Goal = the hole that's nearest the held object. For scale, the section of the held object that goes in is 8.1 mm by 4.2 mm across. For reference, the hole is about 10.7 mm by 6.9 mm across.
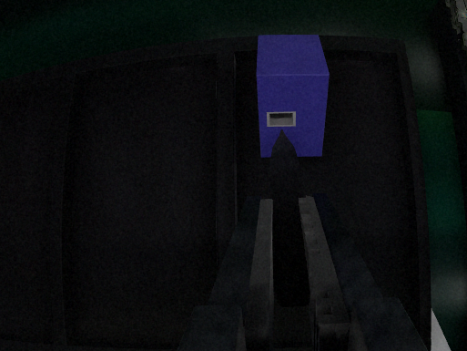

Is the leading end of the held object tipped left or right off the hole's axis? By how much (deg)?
0 degrees

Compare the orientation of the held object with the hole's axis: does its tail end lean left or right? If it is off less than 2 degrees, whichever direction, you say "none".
none

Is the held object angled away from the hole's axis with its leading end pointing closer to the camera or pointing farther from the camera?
Farther

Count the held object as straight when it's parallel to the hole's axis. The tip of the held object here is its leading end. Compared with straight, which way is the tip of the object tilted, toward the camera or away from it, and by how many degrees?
Away from the camera, 24°

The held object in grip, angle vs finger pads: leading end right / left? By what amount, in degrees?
1 degree right

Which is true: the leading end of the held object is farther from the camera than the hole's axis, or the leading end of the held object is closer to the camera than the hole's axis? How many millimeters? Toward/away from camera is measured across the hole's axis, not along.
2.8 mm farther

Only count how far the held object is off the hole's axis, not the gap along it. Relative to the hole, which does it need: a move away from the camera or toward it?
toward
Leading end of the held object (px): (281, 131)
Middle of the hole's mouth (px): (281, 119)
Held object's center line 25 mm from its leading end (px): (282, 145)
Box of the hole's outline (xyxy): [269, 113, 293, 125]
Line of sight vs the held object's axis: 14 degrees
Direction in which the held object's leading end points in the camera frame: [0.00, -0.53, 0.85]
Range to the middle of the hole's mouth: 17.6 cm
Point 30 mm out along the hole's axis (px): (283, 162)
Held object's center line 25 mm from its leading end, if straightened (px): (283, 168)
